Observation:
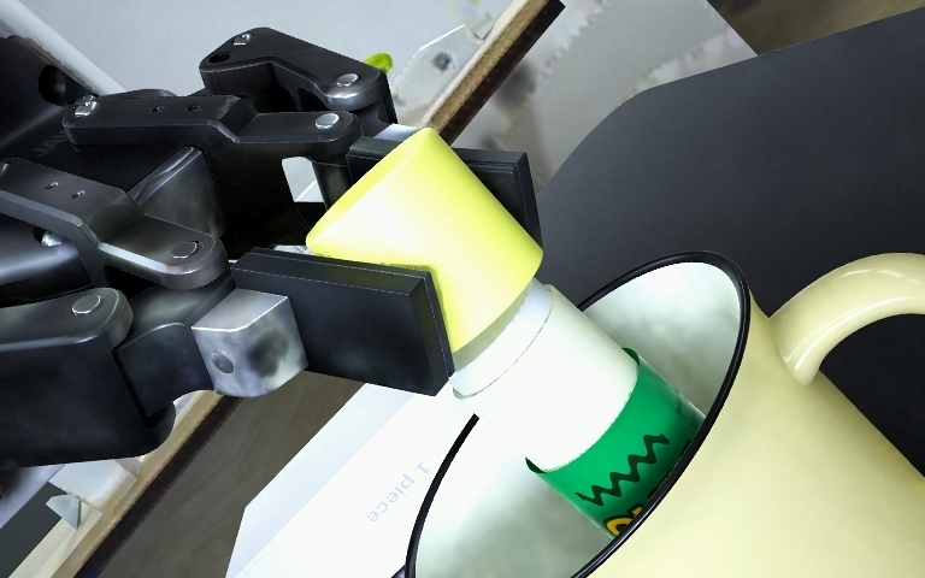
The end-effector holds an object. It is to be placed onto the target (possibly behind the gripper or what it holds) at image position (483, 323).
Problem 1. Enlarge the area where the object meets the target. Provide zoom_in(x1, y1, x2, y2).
zoom_in(240, 110, 580, 450)
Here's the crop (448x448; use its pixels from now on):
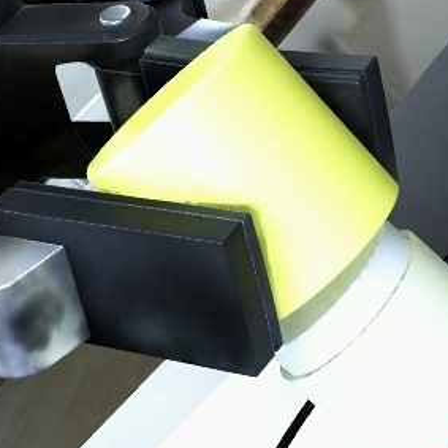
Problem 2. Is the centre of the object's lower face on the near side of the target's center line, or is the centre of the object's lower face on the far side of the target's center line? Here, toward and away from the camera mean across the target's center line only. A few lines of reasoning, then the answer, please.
Leading end at (314, 257), target at (320, 281)
Gap along the axis ≈ 3.3 mm
Pushed straight on, it lands at (332, 273)
Its miss has a component of 3.6 px to the near side
Scale that way ≈ 2.05 px/mm
Offset = 3.6 / 2.05 = 1.8 mm
=> near side
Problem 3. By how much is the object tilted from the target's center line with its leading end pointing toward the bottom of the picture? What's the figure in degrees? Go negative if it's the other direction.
+6
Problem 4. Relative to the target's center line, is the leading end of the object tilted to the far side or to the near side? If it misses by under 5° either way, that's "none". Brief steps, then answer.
Leading end at (314, 257)
20 mm back along its center line: (215, 150)
If it were straight, that would be at (205, 162)
The difference has a component of 0.6 px to the far side
At about 1.25 px/mm, that's 0.6 / 1.25 = 0.5 mm
Its rear end leans asin(0.5 / 20) = 1° that way, so its leading end points to the near side
=> none
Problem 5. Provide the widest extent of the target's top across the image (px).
179 px
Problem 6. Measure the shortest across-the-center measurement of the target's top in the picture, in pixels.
50 px
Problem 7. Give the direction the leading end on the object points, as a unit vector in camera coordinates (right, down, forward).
[0.66, 0.72, 0.22]
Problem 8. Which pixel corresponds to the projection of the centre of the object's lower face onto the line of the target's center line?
(302, 266)
